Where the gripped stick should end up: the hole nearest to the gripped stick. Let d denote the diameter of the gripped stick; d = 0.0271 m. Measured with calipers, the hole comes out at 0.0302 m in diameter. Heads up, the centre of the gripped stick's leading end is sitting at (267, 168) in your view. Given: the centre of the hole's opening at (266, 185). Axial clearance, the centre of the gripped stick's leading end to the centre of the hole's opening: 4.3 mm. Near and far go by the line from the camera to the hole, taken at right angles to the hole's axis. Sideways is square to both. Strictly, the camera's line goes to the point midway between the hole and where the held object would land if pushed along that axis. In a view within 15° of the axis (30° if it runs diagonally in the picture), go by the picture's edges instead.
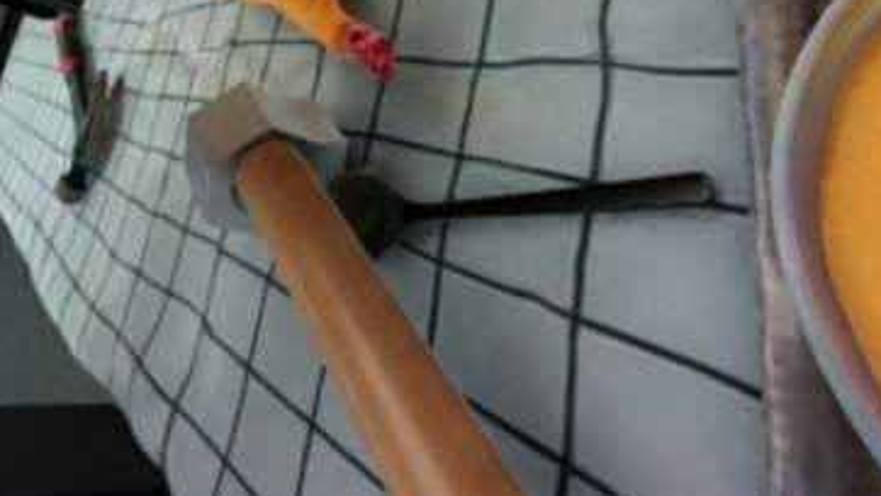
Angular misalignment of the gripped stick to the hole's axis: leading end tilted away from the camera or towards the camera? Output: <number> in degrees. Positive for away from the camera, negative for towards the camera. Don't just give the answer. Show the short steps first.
If it were straight, the gripped stick would be seen about 45° from end-on
It's seen about 46° from end-on
Its tail end leans 46 - 45 = 1° away from the camera, so its leading end points towards the camera
=> -1

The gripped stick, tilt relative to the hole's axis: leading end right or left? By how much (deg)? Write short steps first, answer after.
Leading end at (267, 168)
50 mm back along its center line: (326, 270)
If it were straight, that would be at (324, 269)
The difference has a component of 1.2 px right
At about 3.2 px/mm, that's 1.2 / 3.2 = 0.4 mm
Its tail end leans asin(0.4 / 50) = 0° that way
=> 0°

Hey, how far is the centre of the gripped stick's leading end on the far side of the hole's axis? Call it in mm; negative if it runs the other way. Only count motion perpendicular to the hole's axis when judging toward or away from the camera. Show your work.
Leading end at (267, 168), hole at (266, 185)
Gap along the axis ≈ 4.3 mm
Pushed straight in, it lands at (263, 161)
Its miss has a component of 21.3 px towards the camera
Scale that way ≈ 1.82 px/mm
Offset = 21.3 / 1.82 = 11.7 mm
=> -11.7

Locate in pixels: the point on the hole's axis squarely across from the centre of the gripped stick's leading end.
(270, 192)
